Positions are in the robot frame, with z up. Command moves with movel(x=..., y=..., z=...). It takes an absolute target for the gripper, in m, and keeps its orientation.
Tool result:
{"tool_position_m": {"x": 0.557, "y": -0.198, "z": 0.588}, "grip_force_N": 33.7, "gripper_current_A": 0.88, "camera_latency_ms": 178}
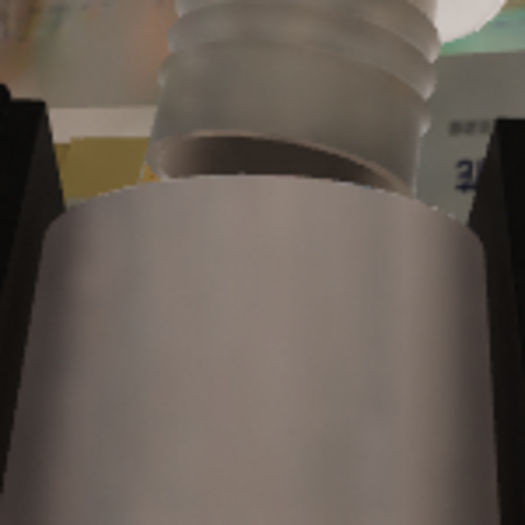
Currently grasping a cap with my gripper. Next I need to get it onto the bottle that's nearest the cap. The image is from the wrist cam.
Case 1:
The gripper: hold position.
movel(x=0.557, y=-0.198, z=0.588)
